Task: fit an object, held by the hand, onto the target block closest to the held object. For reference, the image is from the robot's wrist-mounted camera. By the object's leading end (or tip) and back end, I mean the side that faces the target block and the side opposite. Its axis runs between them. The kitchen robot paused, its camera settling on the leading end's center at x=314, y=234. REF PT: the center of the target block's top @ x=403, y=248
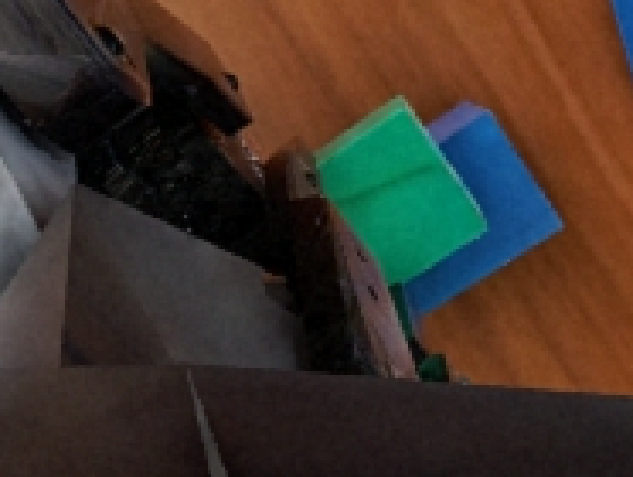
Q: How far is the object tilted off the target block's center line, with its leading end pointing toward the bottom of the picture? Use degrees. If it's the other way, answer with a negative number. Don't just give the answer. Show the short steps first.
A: Leading end at x=314, y=234
10 mm back along its center line: x=313, y=251
If it were straight, that would be at x=314, y=246
The difference has a component of 5.1 px toward the bottom of the picture
At about 5.12 px/mm, that's 5.1 / 5.12 = 1.0 mm
Its back end leans asin(1.0 / 10) = 6° that way, so its leading end points toward the top of the picture
Answer: -6
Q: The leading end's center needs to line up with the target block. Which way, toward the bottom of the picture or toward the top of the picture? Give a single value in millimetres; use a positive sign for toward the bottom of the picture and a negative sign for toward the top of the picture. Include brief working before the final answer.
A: Leading end at x=314, y=234, target block at x=403, y=248
Gap along the axis ≈ 4.2 mm
Pushed straight on, it lands at x=315, y=229
Its miss has a component of 18.4 px toward the top of the picture
Scale that way ≈ 4.74 px/mm
Offset = 18.4 / 4.74 = 3.9 mm
Answer: 3.9
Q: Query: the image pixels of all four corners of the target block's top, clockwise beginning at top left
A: x=244, y=269, x=489, y=107, x=566, y=227, x=323, y=381
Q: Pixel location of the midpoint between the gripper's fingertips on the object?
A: x=312, y=242
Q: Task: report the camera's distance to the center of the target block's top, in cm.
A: 18.6 cm
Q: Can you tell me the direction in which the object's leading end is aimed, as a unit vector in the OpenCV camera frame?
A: [0.05, -0.27, 0.96]
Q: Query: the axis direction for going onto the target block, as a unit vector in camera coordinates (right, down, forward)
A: [0.03, -0.17, 0.99]
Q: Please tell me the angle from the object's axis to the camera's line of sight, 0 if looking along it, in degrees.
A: 19
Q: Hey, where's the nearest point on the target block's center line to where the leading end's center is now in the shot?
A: x=405, y=253
